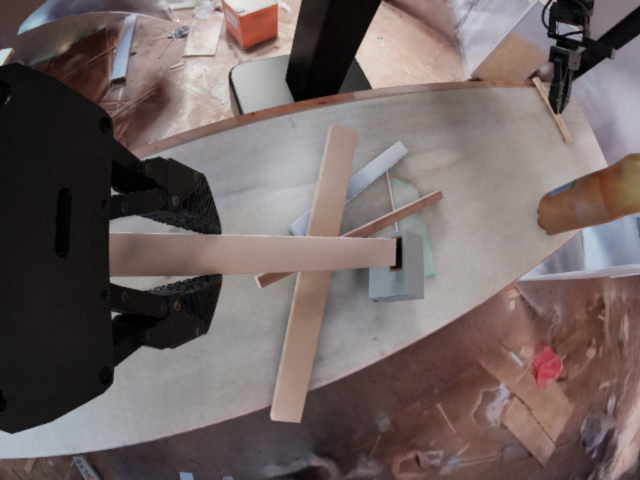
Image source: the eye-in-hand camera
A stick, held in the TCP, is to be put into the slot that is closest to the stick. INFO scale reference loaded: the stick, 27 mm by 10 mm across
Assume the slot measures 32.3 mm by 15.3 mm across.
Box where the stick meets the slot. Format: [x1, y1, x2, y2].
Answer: [310, 160, 440, 290]
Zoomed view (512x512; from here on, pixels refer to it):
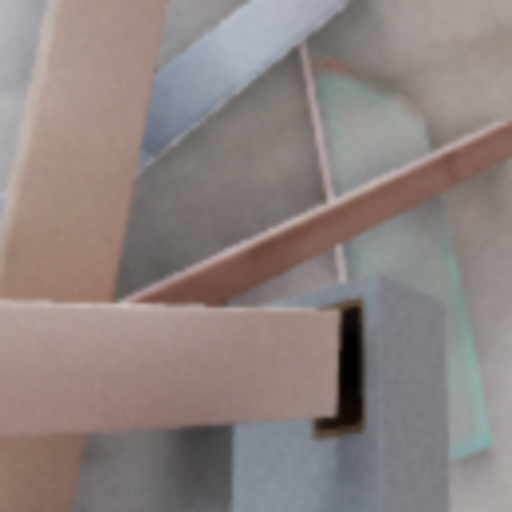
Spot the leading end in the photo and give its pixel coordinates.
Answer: [323, 363]
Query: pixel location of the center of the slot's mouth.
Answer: [338, 368]
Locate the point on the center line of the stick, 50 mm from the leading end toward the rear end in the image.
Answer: [178, 365]
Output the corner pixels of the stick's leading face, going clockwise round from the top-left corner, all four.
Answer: [311, 309], [340, 310], [336, 417], [307, 414]
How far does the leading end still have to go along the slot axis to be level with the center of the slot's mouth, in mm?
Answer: 13.9 mm
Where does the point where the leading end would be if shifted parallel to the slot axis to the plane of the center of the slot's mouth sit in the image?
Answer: [356, 374]
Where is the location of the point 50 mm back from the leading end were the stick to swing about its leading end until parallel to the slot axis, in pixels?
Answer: [186, 313]
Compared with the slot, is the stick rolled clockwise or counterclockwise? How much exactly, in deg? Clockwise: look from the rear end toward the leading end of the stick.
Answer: clockwise, 14 degrees
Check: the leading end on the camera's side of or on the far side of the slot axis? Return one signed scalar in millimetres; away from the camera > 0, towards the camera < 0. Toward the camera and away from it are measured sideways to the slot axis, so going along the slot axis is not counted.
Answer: -6.5
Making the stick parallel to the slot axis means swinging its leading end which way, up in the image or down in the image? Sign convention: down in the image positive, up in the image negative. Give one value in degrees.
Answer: 14
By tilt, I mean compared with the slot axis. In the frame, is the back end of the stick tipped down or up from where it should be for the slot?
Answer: down
